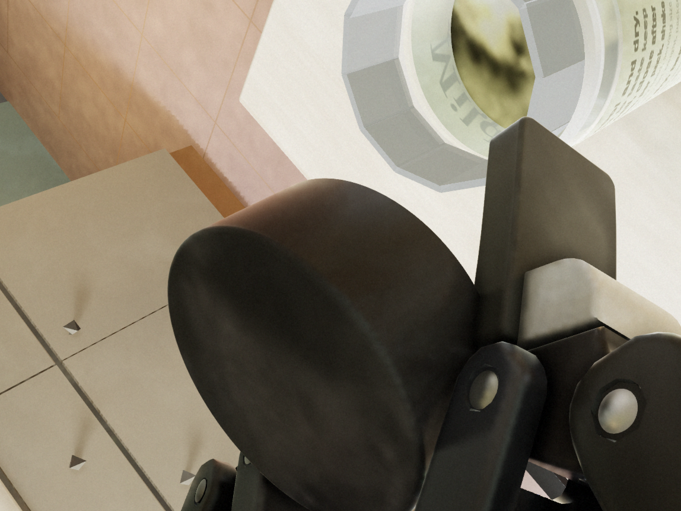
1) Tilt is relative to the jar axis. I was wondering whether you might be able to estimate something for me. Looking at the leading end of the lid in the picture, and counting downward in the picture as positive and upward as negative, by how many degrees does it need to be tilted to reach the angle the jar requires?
+2°

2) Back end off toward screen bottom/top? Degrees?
Toward screen bottom, 2°

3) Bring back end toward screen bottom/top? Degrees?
Toward screen top, 2°

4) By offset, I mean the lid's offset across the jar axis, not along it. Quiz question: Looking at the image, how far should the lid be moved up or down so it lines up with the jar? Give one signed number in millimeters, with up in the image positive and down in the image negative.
+31 mm

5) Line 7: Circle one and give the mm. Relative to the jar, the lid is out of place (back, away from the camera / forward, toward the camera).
Back, away from the camera, 8 mm

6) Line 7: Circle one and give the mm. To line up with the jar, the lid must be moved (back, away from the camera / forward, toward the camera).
Forward, toward the camera, 8 mm
